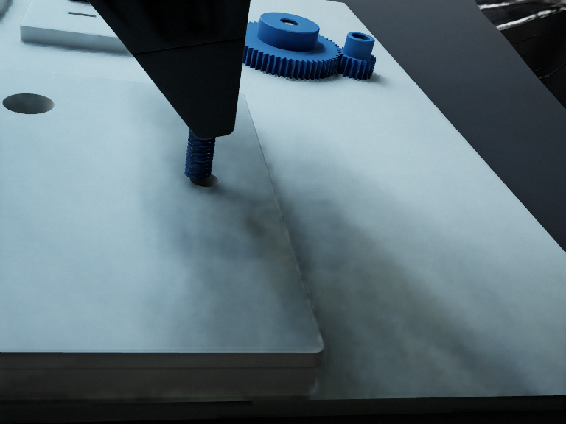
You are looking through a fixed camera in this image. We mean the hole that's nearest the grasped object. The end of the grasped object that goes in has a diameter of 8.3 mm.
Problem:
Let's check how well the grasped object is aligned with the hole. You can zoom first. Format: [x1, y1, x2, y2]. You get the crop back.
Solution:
[140, 100, 240, 200]
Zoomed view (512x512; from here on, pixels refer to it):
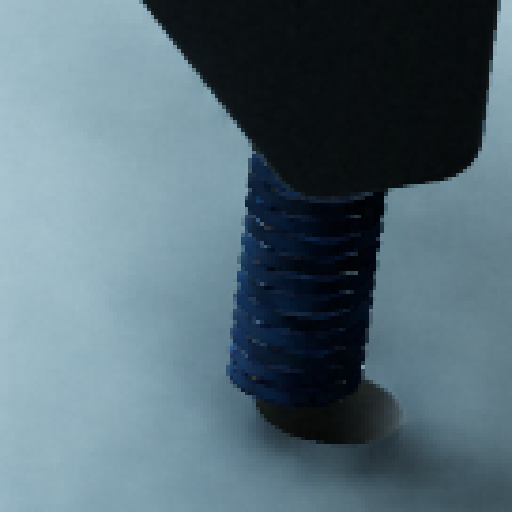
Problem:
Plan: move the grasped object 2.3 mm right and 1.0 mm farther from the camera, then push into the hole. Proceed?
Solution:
Yes. It's already straight, so go ahead.
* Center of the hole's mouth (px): [329, 404]
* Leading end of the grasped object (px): [294, 375]
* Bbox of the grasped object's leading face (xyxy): [226, 341, 361, 410]
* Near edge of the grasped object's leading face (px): [289, 409]
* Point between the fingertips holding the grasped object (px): [354, 102]
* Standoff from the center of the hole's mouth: 2.3 mm
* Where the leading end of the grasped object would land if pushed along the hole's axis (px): [290, 407]
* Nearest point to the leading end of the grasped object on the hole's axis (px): [333, 372]
